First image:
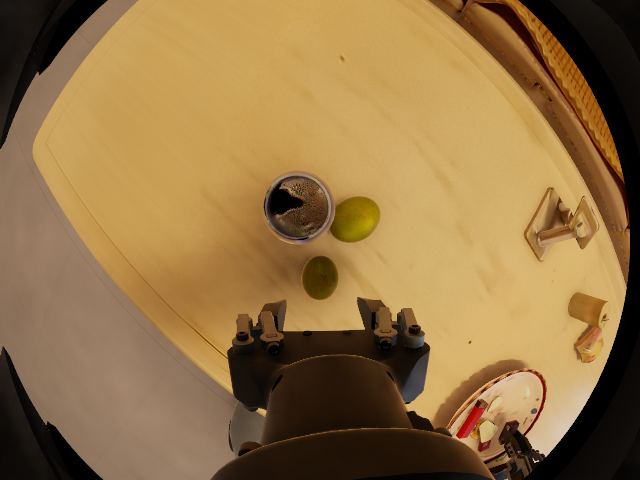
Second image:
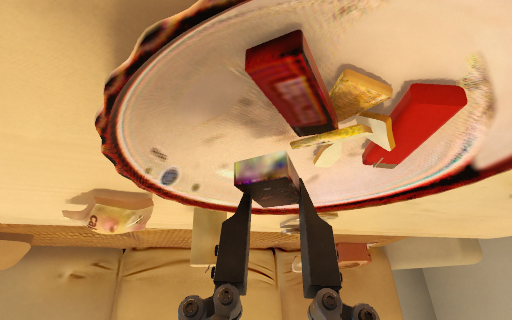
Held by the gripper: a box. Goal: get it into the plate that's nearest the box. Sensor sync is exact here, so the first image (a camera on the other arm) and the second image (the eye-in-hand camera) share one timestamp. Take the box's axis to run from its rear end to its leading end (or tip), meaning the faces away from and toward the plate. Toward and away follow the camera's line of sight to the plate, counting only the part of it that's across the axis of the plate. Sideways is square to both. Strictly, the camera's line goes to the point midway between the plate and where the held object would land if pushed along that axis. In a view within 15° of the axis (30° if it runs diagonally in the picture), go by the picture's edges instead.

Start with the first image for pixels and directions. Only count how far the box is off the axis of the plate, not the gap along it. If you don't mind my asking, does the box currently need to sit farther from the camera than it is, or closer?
closer

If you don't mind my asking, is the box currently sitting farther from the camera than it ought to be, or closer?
farther

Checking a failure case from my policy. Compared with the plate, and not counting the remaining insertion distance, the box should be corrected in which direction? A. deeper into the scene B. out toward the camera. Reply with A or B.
B

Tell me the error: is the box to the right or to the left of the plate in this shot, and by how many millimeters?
To the right, 6.4 millimeters
